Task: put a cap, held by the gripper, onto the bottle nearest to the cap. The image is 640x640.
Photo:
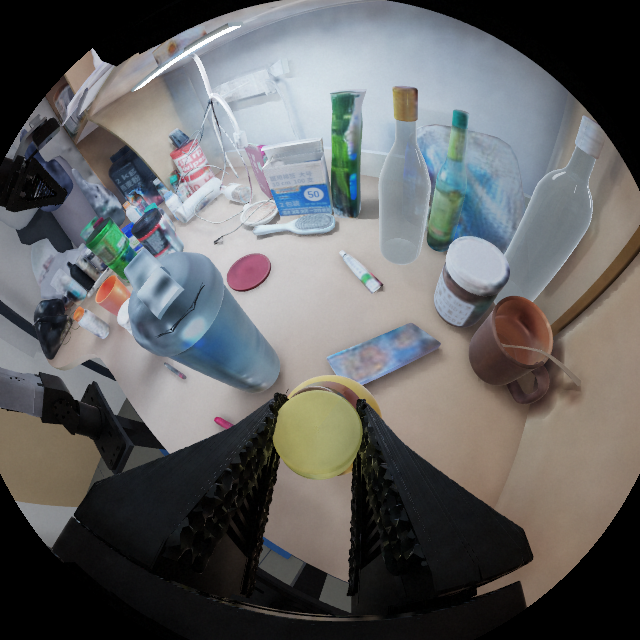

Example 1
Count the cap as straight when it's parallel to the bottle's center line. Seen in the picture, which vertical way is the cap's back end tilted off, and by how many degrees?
Up, 13°

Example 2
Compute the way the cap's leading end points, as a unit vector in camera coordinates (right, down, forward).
[0.03, 0.67, 0.74]

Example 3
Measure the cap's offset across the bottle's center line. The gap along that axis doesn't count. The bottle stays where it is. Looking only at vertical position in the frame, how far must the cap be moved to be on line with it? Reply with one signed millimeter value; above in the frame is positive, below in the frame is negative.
+12 mm

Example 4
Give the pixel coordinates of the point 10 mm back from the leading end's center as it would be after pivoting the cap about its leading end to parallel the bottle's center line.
[313, 441]

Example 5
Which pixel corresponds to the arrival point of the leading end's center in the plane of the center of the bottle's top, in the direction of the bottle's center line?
[321, 441]

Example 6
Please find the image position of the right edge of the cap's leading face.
[358, 441]

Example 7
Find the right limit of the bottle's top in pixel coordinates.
[342, 414]

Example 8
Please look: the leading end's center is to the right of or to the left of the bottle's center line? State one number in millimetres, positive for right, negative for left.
4

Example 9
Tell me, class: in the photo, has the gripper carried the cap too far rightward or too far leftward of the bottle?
It has carried it too far rightward.

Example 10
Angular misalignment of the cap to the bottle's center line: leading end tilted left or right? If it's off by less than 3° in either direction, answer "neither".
left

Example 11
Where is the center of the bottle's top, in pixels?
[312, 414]

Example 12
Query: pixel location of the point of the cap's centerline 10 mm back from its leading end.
[317, 434]

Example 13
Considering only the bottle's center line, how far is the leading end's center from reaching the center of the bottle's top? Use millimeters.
Hard to tell from nearly end-on: roughly 1 to 12 mm. A side view would help.

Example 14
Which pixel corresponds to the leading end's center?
[318, 441]
